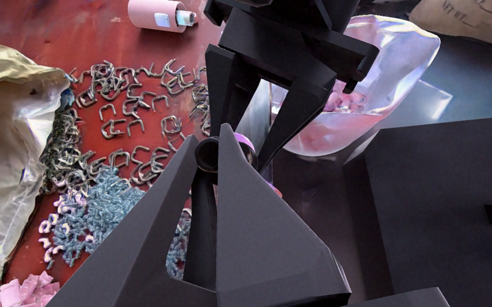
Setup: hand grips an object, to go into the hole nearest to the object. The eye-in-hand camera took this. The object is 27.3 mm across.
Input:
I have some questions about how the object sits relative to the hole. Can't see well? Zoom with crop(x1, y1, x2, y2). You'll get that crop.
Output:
crop(170, 90, 290, 210)
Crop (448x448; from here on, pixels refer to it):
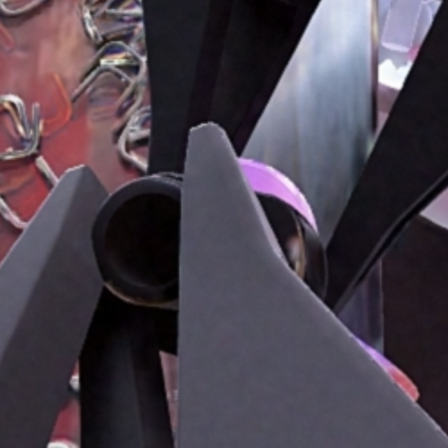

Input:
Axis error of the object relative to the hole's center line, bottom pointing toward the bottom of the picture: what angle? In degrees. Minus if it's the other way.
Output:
-8

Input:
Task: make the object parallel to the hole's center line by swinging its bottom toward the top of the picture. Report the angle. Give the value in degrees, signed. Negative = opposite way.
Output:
-8

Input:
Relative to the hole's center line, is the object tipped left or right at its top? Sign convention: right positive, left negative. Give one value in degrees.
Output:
-4

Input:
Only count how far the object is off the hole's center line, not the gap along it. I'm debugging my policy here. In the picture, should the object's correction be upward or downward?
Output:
Upward

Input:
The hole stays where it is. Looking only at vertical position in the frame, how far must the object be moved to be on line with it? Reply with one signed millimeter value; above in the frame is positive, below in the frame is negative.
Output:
+7.1 mm

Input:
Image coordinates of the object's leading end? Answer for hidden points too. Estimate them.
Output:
x=248, y=274

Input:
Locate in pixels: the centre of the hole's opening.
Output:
x=229, y=240

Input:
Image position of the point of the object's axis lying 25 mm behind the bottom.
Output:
x=212, y=261

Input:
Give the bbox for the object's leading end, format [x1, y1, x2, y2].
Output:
[170, 195, 328, 355]

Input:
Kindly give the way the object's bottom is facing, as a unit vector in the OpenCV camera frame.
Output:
[0.17, 0.12, 0.98]

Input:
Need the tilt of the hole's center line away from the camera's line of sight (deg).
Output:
18

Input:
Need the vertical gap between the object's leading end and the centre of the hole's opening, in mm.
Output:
4.0

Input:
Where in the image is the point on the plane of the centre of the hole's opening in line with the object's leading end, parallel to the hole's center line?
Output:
x=251, y=279
